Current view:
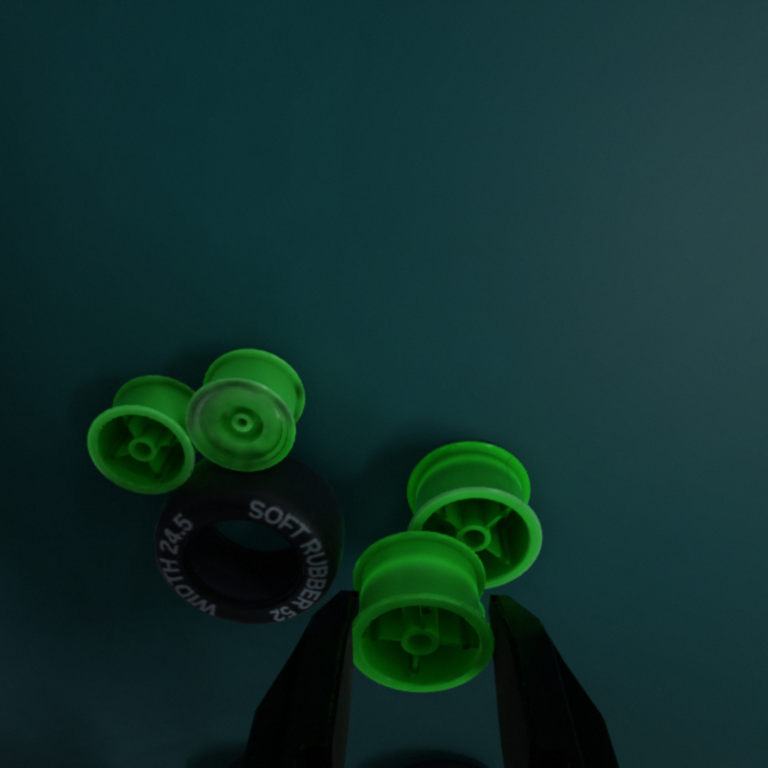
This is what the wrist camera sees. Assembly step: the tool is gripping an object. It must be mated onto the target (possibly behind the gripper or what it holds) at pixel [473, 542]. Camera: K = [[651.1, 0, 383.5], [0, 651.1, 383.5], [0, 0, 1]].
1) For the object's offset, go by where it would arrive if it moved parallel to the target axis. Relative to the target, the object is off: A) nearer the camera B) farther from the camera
B

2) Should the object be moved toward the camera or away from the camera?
toward the camera

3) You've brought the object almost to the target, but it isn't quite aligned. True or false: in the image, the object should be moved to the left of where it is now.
False

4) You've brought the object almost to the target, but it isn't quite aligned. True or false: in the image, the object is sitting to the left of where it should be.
True

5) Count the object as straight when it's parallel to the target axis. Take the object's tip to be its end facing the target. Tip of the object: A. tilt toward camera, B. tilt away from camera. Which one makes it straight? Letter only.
B

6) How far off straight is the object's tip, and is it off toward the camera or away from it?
2°, toward the camera
